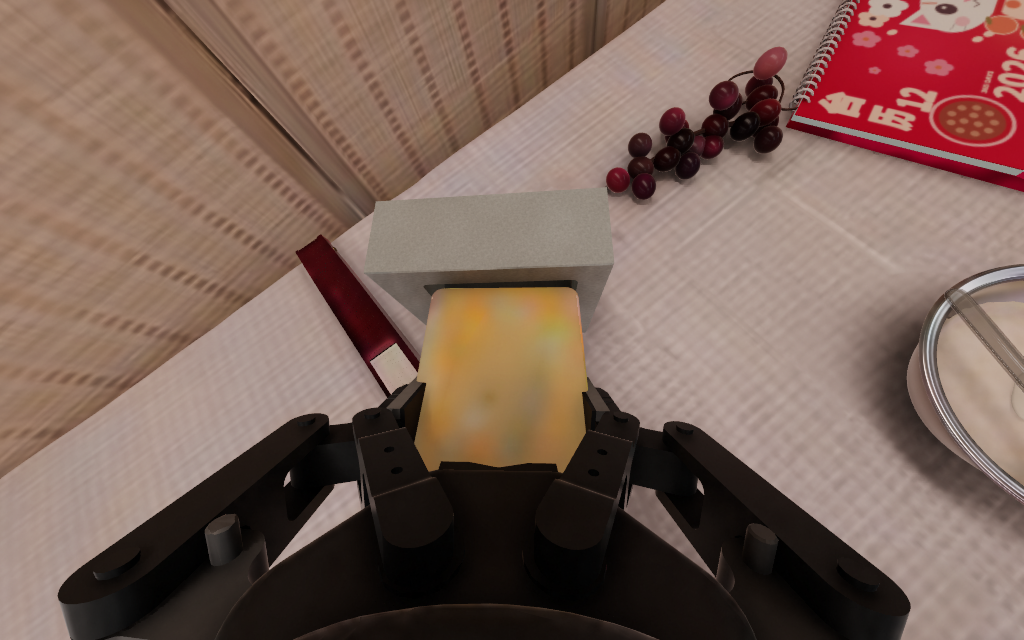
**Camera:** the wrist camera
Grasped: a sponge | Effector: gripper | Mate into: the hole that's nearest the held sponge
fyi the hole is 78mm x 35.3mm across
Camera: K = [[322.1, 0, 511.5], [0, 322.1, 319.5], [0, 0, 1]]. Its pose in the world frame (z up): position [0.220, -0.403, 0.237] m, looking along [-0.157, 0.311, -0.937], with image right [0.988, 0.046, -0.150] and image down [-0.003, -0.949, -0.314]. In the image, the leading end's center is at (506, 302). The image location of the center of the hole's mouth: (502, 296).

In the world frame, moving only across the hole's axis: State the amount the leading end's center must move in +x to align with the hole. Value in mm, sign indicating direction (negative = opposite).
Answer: -1.8
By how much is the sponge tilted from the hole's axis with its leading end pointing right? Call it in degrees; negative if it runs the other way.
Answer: +0.9
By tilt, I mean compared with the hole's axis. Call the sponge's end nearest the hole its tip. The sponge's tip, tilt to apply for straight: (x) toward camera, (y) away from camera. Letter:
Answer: x
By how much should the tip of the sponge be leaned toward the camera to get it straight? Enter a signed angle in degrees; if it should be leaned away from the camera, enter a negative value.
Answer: 12.5°
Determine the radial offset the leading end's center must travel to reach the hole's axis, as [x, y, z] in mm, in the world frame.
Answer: [-1.8, -0.1, 0.9]
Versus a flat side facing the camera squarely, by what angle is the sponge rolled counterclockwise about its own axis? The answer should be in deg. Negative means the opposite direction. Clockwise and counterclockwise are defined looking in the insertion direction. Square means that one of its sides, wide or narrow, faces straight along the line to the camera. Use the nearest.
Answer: +4.6
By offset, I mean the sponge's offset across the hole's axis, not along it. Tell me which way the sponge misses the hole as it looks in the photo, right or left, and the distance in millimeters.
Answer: Right, 2.0 millimeters
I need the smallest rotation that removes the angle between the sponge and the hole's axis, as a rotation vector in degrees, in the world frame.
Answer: [12, 0, -1]
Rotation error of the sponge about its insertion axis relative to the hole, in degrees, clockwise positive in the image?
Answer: +3.1
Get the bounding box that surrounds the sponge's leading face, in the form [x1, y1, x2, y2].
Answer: [437, 285, 573, 317]
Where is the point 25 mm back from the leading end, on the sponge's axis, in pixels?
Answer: (504, 344)
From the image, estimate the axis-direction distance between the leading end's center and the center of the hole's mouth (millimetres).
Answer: 3.6
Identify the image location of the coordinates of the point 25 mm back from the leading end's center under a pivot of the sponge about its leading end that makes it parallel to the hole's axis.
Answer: (505, 347)
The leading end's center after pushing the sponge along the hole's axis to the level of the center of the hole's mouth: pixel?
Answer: (506, 296)
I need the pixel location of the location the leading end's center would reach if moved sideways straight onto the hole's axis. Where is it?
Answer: (502, 302)
